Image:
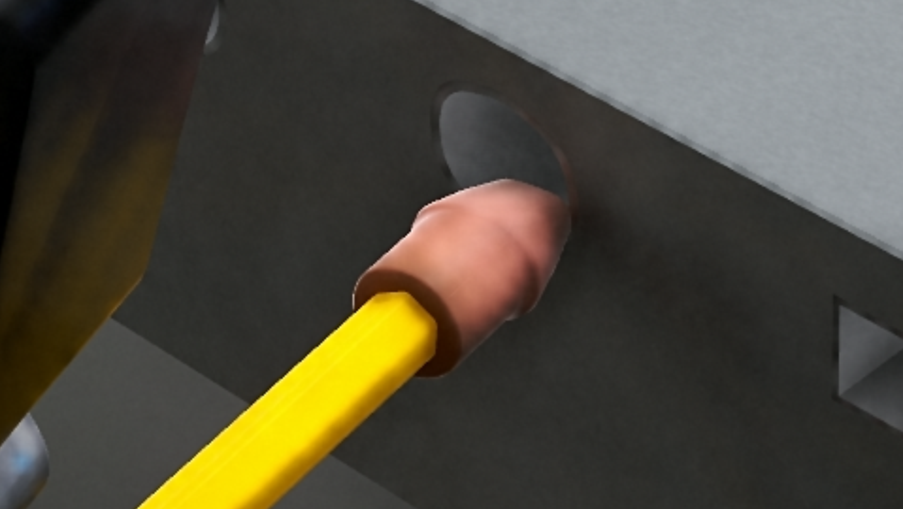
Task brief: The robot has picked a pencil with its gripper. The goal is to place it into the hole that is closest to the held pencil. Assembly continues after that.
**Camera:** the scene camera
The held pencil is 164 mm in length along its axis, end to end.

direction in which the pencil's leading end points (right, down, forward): [0.53, -0.50, 0.69]
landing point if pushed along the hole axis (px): (555, 191)
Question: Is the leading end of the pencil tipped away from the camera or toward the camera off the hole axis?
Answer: away
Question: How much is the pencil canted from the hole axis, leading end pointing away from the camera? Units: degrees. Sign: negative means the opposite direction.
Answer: 11
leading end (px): (537, 204)
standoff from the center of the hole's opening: 2.5 mm
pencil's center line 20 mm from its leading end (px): (419, 311)
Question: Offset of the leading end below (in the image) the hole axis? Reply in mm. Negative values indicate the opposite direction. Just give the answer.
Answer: 4.8
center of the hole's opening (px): (503, 165)
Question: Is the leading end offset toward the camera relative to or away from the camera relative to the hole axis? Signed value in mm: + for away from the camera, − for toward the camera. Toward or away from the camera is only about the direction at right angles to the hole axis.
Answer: -4.9
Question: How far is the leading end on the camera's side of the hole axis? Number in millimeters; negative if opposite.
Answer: 4.9
